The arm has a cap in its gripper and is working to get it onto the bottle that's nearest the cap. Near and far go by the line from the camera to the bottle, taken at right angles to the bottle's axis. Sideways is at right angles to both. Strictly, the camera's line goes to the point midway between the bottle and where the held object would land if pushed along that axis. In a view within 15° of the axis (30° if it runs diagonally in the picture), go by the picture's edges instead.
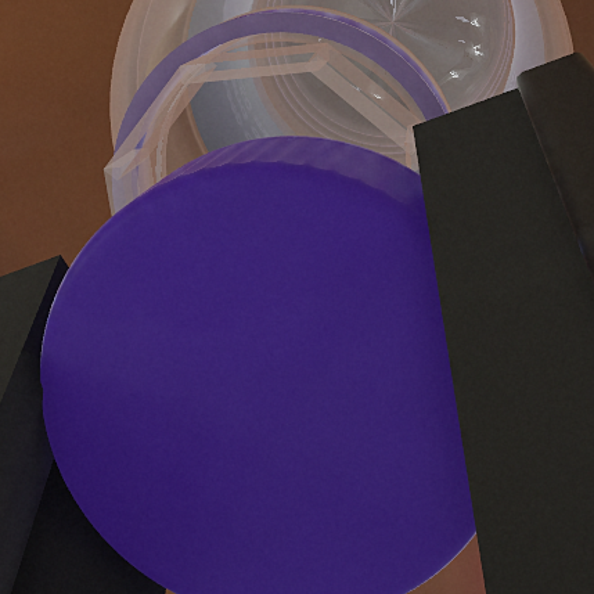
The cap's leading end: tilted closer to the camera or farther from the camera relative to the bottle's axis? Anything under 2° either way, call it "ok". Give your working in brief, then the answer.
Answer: If it were straight, the cap would be seen about 24° from end-on
It's seen about 21° from end-on
Its back end leans 24 - 21 = 3° closer to the camera, so its leading end points farther from the camera
Answer: Farther
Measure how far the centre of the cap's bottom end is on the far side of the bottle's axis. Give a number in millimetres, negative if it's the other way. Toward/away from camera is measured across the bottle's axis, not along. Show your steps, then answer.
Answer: Leading end at [297, 352], bottle at [267, 221]
Gap along the axis ≈ 6.5 mm
Pushed straight on, it lands at [308, 321]
Its miss has a component of 74.1 px farther from the camera
Scale that way ≈ 11.68 px/mm
Offset = 74.1 / 11.68 = 6.3 mm
Answer: 6.3
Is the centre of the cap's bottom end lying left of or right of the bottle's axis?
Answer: Right
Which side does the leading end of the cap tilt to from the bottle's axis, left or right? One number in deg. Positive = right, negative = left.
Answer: 4
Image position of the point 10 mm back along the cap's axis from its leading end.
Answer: [271, 400]
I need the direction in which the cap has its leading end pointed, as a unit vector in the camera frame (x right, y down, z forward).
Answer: [0.16, -0.23, 0.96]
